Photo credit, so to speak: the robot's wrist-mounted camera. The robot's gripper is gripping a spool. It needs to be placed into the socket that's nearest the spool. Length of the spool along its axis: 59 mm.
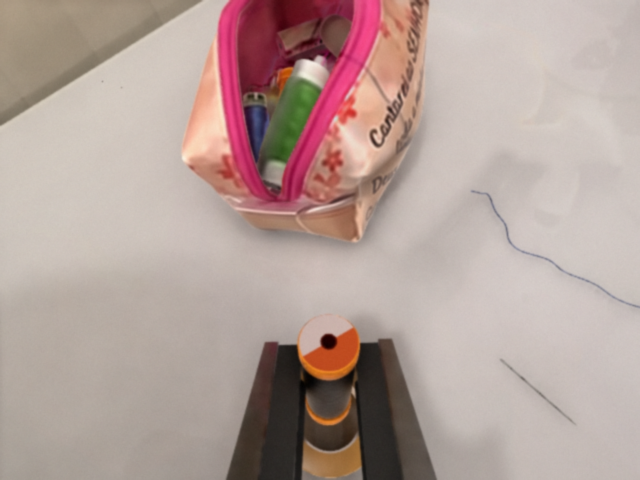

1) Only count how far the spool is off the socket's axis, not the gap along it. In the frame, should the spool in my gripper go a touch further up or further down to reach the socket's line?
down

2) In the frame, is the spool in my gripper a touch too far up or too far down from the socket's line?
up

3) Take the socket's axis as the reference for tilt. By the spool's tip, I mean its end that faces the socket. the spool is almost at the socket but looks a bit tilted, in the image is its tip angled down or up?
its tip is angled down.

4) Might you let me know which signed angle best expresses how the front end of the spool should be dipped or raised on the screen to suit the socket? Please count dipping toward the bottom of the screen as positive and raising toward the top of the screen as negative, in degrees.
-12°
